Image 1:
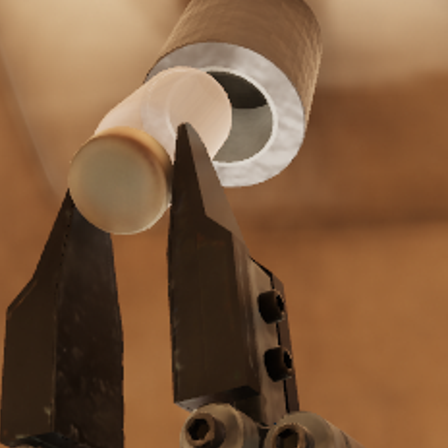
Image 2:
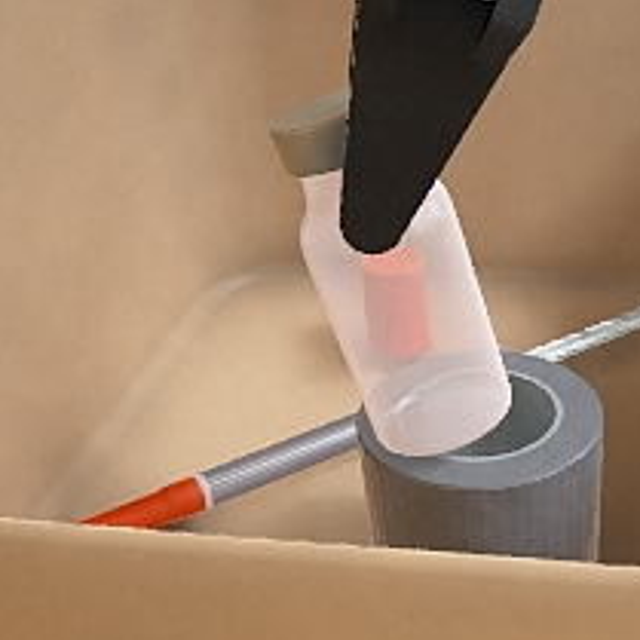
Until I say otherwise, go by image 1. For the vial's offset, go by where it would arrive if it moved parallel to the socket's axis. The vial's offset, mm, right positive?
-8.2 mm
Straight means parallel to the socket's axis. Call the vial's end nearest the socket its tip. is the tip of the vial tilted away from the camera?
yes
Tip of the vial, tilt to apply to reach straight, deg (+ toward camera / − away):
14°
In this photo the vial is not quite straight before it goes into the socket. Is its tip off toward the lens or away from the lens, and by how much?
Away from the lens, 14°
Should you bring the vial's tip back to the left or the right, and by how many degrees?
The left, 6°
